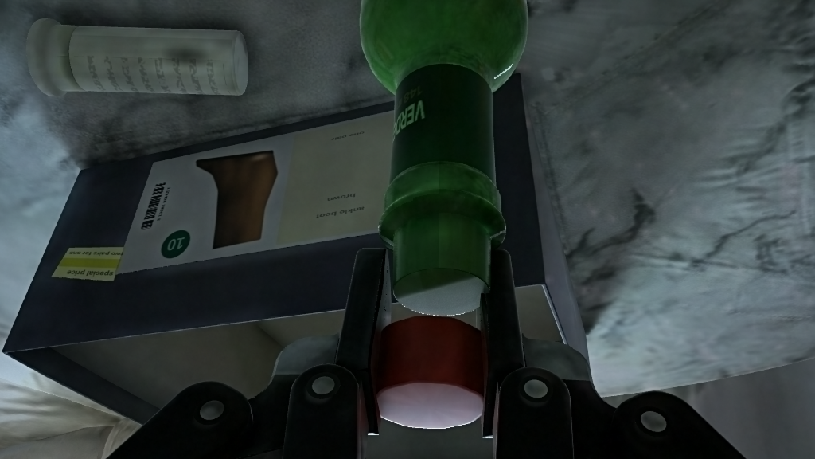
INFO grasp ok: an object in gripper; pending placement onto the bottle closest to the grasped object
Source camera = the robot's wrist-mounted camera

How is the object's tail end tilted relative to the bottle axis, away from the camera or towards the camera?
towards

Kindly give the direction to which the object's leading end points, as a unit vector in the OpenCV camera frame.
[0.04, -0.77, 0.64]

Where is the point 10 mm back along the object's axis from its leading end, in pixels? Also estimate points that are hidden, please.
[430, 386]

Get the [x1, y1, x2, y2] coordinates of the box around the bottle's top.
[392, 268, 490, 316]

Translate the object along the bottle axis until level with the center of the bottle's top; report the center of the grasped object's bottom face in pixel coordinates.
[431, 315]

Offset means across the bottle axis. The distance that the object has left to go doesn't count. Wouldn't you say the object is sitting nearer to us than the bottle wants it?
No

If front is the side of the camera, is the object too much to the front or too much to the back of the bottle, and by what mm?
Too much to the back, 10 mm.

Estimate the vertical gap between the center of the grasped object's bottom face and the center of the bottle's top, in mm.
7 mm

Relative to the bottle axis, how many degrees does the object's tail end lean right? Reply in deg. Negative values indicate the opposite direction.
0

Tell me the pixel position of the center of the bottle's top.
[441, 293]

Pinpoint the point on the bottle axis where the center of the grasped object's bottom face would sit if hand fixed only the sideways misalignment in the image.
[440, 322]

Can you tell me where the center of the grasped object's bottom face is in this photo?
[431, 343]

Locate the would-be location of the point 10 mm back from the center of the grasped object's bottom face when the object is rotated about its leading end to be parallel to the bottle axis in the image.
[430, 388]
